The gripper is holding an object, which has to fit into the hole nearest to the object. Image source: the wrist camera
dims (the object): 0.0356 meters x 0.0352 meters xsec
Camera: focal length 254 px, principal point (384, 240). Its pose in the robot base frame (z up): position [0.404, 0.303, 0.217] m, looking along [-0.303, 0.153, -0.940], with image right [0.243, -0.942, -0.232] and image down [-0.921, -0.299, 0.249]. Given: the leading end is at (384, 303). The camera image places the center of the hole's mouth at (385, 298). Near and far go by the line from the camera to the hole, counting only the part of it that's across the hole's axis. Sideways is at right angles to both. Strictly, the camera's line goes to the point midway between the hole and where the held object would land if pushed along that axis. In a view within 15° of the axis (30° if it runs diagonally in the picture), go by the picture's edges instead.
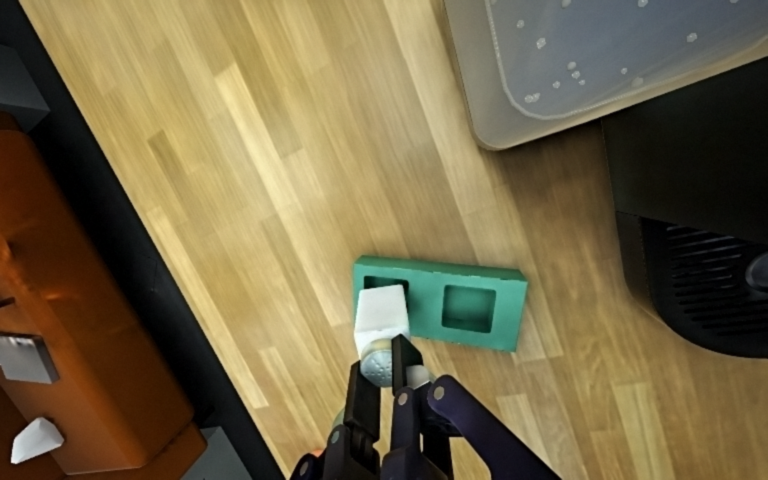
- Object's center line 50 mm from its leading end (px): (385, 350)
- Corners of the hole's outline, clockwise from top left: (363, 275), (408, 280), (407, 321), (363, 315)
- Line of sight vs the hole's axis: 30°
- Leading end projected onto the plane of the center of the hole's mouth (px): (385, 300)

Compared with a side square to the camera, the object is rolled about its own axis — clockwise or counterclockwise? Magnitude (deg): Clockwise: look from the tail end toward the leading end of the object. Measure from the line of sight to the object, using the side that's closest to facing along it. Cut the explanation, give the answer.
Counterclockwise, 8°

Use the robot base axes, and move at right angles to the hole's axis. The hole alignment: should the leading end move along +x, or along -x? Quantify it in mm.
+x, 1.9 mm

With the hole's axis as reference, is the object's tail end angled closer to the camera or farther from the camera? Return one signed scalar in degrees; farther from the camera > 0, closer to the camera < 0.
+1

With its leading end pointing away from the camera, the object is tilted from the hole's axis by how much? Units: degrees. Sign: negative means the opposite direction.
-1

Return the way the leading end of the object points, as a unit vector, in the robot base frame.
[0.06, 0.27, -0.96]

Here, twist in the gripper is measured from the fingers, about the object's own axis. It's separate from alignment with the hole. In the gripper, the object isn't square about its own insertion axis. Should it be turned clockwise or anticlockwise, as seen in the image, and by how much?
anticlockwise, 31°

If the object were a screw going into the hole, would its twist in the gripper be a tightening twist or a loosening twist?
It would be a tightening twist of 31 degrees.

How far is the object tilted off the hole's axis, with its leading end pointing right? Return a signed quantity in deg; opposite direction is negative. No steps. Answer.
-16

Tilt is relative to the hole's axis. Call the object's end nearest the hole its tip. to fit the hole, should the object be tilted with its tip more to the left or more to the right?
right

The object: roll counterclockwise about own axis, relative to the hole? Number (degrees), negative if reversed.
+9

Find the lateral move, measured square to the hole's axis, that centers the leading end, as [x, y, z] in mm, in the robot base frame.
[1.9, 0.8, 0.0]

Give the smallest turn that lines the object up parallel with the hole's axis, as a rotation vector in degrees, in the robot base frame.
[-15, 3, 0]
